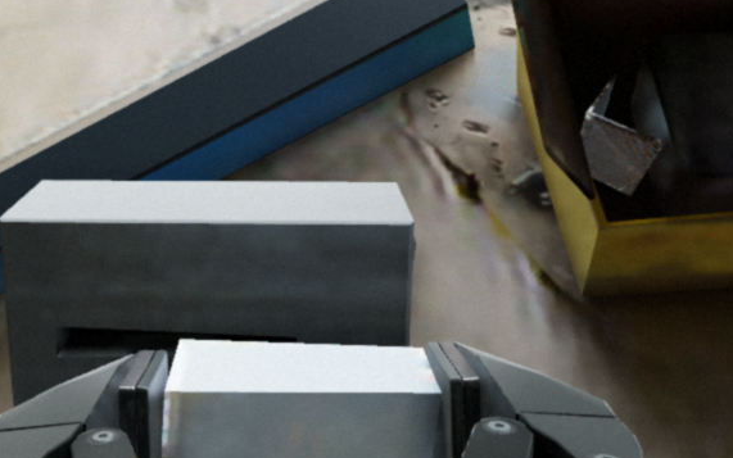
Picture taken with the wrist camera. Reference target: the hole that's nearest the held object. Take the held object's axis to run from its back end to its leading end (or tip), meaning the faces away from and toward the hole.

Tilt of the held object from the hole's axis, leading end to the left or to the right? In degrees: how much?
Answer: 1° right
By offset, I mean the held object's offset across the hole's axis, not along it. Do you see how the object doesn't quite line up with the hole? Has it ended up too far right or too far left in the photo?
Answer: It's ended up too far right.
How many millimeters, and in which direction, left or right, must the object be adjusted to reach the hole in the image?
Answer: 26 mm, left
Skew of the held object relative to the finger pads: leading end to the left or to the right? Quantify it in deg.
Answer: 1° right
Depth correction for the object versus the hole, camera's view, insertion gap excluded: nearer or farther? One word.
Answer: farther
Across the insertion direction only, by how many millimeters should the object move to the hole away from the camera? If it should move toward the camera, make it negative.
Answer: +13 mm
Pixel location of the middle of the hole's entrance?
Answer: (175, 340)
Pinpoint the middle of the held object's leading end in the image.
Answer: (300, 344)
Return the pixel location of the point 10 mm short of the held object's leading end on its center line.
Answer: (300, 369)
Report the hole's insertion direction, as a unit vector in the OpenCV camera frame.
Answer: [0.03, -0.23, 0.97]
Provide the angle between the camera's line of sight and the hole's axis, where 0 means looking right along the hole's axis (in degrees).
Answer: 27
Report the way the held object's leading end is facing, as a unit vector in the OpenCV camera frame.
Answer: [0.05, -0.23, 0.97]
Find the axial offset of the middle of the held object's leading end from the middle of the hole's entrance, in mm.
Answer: 19
